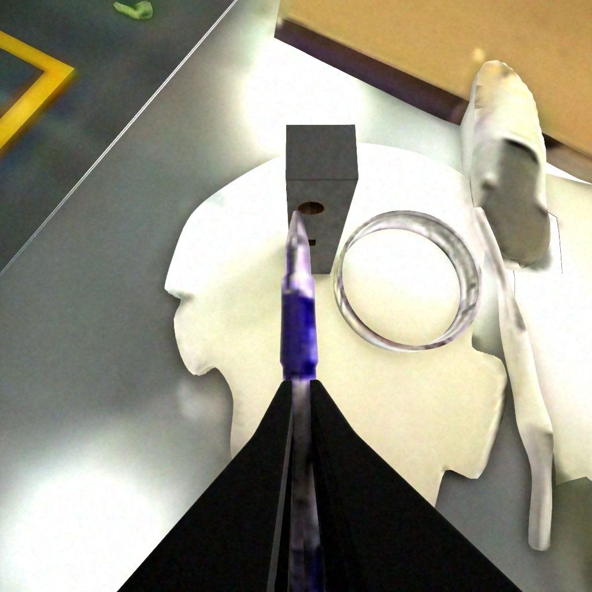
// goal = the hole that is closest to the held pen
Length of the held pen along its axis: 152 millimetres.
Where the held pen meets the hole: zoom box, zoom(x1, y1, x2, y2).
zoom(230, 170, 350, 290)
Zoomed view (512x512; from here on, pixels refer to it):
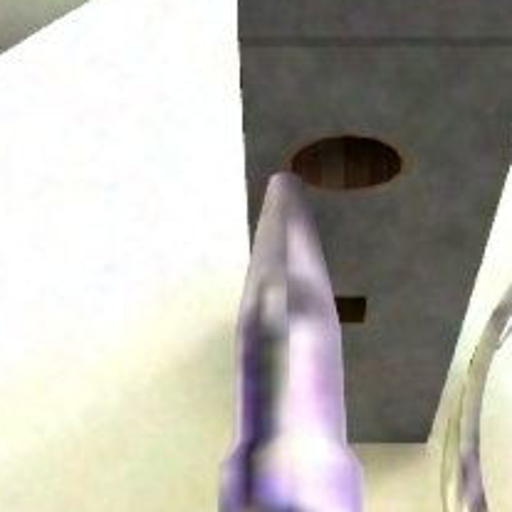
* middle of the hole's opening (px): (346,165)
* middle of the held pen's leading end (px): (285,178)
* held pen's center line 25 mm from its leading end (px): (291,456)
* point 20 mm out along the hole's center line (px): (350,369)
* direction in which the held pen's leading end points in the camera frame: [-0.02, -0.98, 0.18]
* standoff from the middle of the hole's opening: 3.5 mm
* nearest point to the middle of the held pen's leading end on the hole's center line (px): (347,200)
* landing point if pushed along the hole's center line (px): (285,143)

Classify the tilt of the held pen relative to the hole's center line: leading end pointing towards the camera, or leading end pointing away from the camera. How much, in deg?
towards, 6 deg

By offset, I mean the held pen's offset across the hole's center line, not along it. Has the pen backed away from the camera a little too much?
No

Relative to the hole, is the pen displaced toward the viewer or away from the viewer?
Toward the viewer

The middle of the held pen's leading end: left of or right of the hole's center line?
left

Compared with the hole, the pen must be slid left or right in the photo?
Right
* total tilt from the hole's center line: 6 deg
